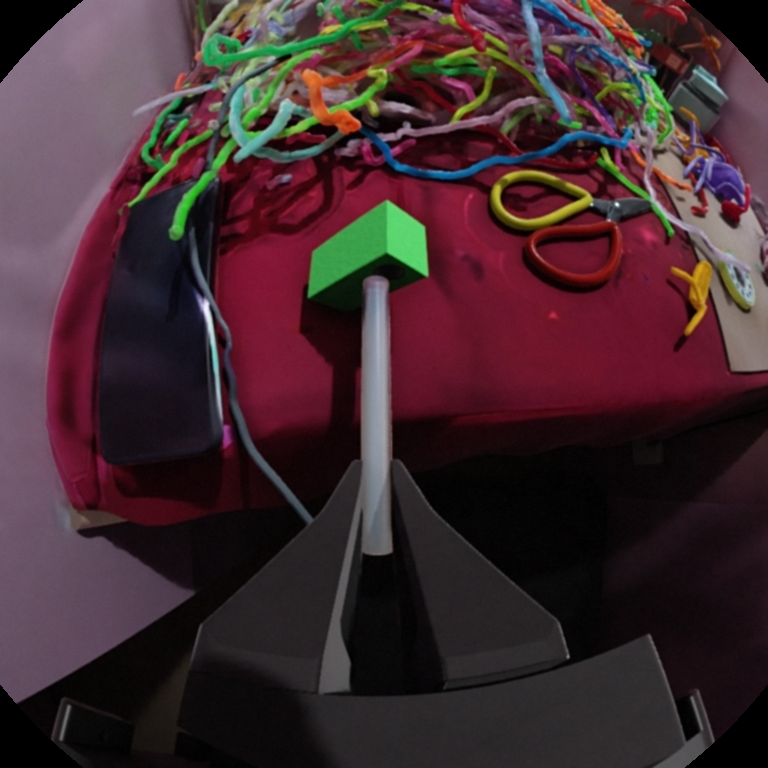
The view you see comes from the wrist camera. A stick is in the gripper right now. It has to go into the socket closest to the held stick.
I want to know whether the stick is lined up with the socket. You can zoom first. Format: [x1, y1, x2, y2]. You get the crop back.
[300, 210, 460, 370]
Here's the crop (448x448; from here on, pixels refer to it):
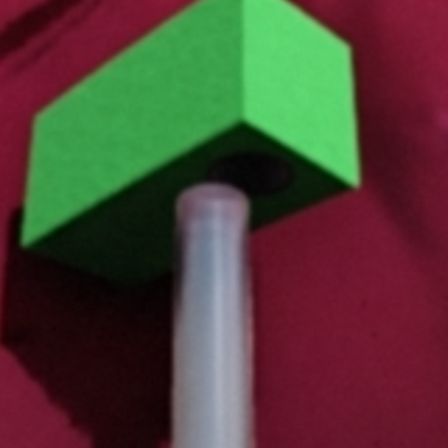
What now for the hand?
Tilt the stick's back end 5° away from the viewer, pivoting on its leading end. Move the stick 5.2 mm to the right and 1.7 mm toward the viewer. Then push it straight in.
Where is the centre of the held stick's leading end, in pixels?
[212, 204]
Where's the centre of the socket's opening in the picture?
[250, 175]
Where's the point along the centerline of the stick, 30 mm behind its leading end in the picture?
[212, 401]
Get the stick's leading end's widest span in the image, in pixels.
72 px
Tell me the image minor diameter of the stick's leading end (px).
40 px
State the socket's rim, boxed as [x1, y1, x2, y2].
[212, 155, 288, 194]
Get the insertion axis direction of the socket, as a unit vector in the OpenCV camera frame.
[0.00, -0.98, 0.22]
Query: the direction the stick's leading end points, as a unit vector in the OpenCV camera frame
[-0.01, -0.95, 0.30]
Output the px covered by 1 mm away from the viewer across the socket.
3.7
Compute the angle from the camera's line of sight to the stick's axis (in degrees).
55°
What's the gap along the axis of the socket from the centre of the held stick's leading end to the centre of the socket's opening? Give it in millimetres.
3.8 mm
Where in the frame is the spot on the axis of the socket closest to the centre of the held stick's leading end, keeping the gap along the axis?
[250, 198]
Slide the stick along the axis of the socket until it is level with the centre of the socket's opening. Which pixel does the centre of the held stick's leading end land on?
[212, 181]
